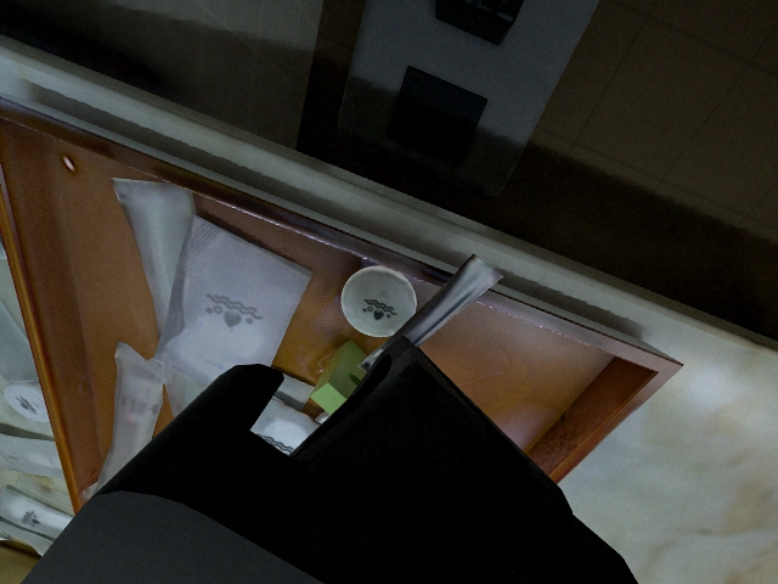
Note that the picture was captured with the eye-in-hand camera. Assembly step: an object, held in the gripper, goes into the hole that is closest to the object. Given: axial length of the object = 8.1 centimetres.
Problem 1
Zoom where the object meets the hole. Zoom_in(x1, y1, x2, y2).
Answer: zoom_in(290, 290, 450, 450)
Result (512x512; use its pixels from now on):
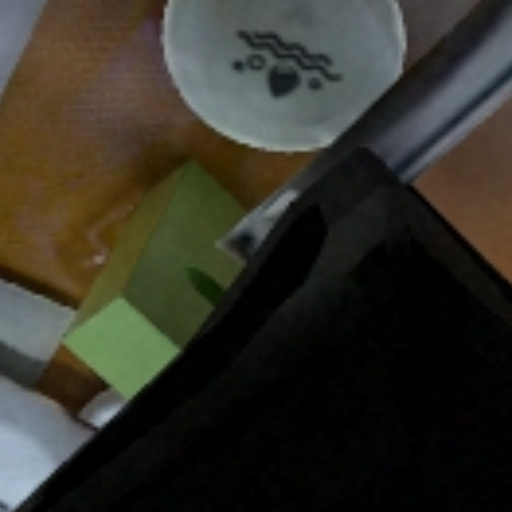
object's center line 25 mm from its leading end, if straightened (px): [368, 192]
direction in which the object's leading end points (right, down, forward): [-0.65, 0.68, 0.34]
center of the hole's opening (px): [215, 294]
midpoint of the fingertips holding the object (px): [356, 189]
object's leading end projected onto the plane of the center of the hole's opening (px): [203, 309]
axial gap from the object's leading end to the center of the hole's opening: 12.2 mm

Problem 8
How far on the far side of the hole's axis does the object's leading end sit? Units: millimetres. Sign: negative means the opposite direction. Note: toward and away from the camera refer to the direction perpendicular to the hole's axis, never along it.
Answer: -5.2
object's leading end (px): [253, 273]

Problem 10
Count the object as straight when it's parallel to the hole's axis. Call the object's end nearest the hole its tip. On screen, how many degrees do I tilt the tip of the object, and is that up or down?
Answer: 6.0°, up

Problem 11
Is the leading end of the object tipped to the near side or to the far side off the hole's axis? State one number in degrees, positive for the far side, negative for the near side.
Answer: 2.4

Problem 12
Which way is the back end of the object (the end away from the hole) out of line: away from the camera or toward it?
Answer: Toward it
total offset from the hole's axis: 5.2 mm
